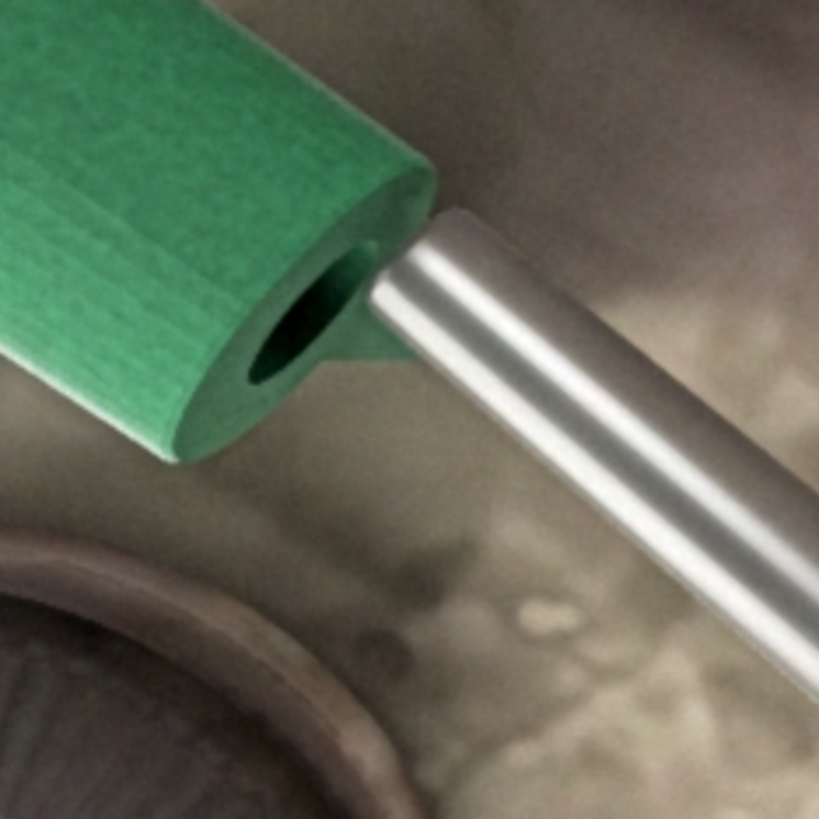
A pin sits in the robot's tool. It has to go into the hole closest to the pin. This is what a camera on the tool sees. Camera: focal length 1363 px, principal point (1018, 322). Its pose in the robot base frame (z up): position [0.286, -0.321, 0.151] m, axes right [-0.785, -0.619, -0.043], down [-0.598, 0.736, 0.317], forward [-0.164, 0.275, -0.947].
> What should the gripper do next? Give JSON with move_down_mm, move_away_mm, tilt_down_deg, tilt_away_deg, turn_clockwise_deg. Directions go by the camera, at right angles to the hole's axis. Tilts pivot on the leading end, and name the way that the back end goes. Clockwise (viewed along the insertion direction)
{"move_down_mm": 7.8, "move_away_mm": 3.5, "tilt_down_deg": -5, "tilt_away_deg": 2, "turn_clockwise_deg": 0}
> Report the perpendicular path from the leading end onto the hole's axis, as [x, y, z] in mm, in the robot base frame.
[0.0, 8.6, 0.9]
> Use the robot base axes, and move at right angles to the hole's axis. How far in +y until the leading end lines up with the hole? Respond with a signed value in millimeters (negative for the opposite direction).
+8.6
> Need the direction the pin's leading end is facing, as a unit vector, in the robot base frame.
[1.00, -0.06, -0.07]
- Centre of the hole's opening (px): (314, 312)
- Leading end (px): (411, 252)
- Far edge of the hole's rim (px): (332, 321)
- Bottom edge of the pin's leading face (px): (360, 302)
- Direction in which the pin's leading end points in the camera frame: [-0.74, -0.66, -0.11]
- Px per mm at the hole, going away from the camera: 3.1
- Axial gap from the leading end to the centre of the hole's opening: 3.3 mm
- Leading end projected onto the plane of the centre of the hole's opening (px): (373, 226)
